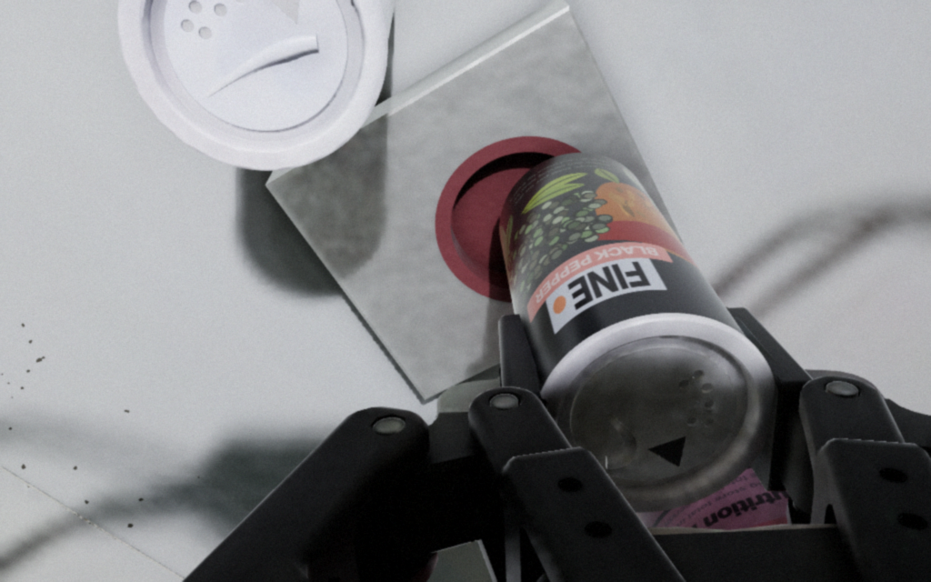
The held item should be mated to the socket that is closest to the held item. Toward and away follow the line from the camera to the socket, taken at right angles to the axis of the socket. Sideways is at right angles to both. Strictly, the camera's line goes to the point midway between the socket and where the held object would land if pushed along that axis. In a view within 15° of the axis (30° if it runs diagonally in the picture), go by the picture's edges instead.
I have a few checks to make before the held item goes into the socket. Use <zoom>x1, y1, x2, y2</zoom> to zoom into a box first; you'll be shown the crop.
<zoom>310, 0, 800, 490</zoom>
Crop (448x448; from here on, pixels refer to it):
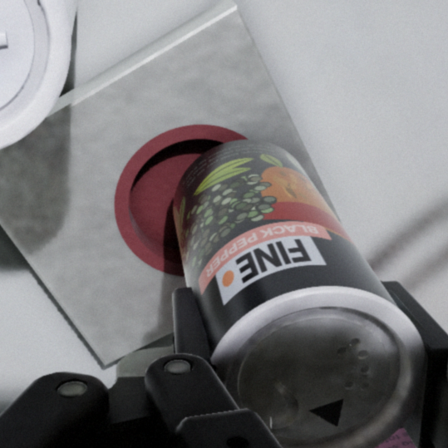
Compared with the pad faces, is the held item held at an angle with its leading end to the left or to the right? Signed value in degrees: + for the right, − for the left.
-3
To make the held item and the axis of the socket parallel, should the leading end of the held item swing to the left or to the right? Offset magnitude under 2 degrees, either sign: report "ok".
ok
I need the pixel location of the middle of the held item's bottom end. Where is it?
(241,205)
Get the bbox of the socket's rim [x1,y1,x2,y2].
[128, 138, 264, 265]
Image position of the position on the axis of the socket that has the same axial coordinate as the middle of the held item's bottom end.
(199,213)
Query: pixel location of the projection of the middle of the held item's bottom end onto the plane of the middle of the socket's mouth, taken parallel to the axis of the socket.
(238,197)
